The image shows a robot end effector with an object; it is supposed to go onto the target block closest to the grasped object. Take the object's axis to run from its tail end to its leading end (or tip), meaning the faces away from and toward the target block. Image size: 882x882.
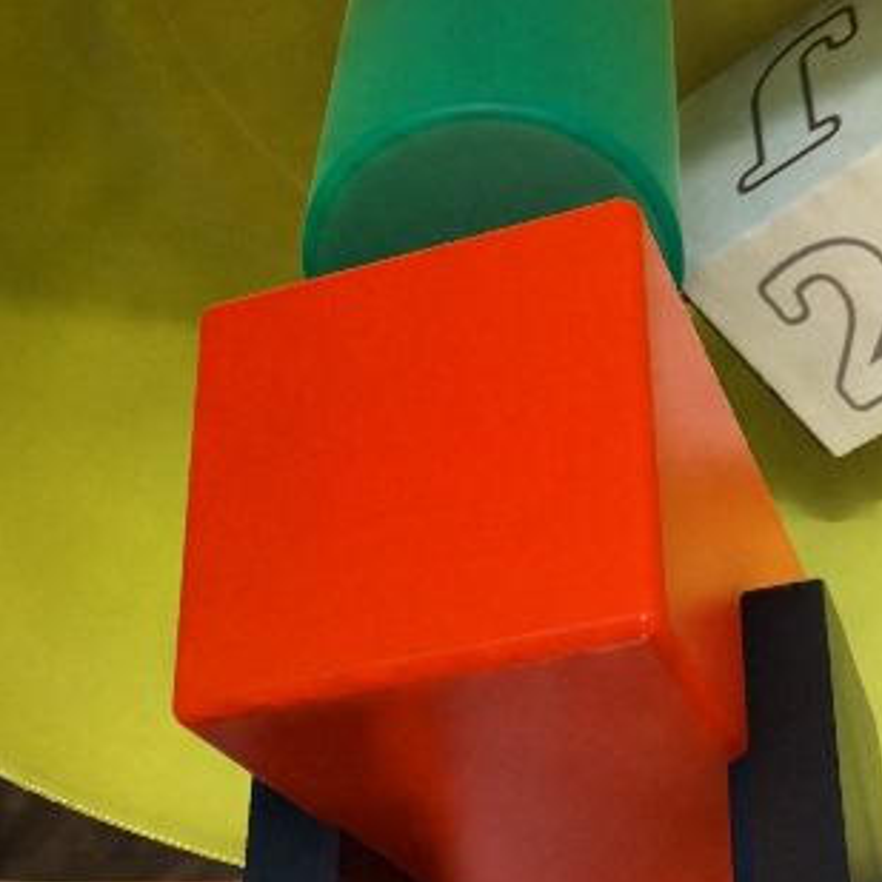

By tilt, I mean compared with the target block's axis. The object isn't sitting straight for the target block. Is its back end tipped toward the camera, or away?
Away
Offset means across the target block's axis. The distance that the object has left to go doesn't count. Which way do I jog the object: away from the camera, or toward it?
toward
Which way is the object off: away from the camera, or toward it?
away
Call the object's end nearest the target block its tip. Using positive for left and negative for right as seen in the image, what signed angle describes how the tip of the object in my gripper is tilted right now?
3.3°
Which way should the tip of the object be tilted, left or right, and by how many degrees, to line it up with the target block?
Right, 3.3 degrees
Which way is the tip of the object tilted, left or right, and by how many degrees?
Left, 3.3 degrees
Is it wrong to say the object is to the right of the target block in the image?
No
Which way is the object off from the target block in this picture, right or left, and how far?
Right, 5.9 mm
